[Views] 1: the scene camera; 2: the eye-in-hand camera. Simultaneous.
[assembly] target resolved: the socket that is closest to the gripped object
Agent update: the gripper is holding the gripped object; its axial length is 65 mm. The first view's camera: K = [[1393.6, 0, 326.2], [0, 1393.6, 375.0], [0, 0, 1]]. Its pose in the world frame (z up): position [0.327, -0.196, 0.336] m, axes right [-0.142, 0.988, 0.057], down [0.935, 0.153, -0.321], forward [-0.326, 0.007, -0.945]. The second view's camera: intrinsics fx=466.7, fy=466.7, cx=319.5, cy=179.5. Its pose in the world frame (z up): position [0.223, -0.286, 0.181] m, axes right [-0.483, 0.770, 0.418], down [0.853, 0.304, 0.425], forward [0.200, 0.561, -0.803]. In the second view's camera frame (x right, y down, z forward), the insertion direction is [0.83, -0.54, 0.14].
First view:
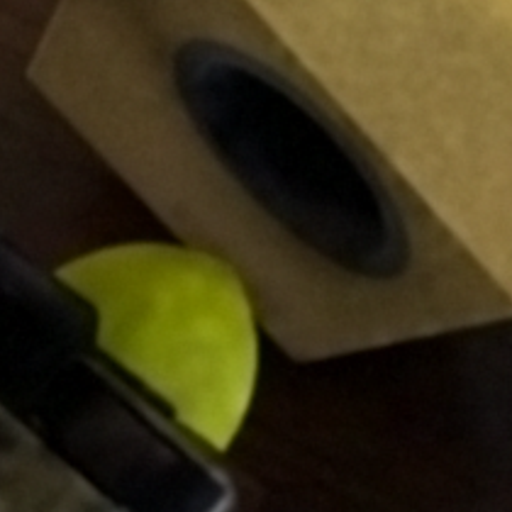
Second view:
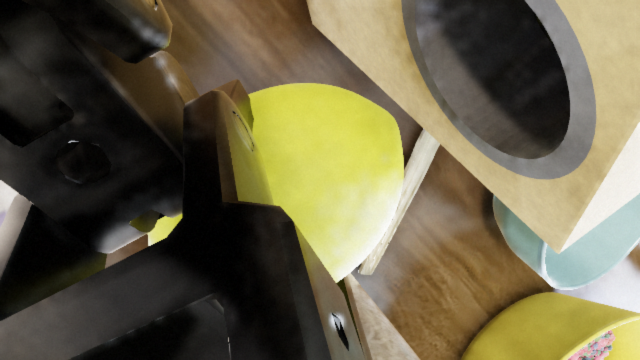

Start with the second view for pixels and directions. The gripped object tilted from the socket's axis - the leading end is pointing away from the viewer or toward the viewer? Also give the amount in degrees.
1 degree toward
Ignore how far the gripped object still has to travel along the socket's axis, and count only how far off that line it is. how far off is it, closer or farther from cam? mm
farther, 8.3 mm
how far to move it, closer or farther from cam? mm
closer, 8.3 mm
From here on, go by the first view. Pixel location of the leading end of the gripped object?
(229, 268)
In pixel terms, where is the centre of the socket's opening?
(288, 164)
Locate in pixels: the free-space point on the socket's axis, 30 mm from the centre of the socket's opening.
(177, 271)
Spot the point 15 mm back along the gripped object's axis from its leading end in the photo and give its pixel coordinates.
(174, 323)
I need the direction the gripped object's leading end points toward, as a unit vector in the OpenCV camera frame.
[0.66, -0.71, 0.26]
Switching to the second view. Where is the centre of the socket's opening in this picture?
(480, 67)
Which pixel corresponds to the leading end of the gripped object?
(394, 120)
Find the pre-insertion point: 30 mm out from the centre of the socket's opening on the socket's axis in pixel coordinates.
(372, 137)
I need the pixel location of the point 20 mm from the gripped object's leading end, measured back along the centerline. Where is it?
(323, 166)
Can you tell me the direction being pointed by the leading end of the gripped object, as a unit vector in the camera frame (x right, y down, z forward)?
[0.83, -0.54, 0.12]
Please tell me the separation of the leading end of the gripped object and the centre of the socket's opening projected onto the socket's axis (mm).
20.8
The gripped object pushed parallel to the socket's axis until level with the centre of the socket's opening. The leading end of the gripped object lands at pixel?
(463, 75)
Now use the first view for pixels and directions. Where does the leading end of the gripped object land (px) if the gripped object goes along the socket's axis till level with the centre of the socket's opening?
(303, 195)
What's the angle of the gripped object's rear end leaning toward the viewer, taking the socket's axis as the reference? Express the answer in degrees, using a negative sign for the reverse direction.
-1
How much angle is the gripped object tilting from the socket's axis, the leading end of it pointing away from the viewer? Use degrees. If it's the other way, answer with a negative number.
-1
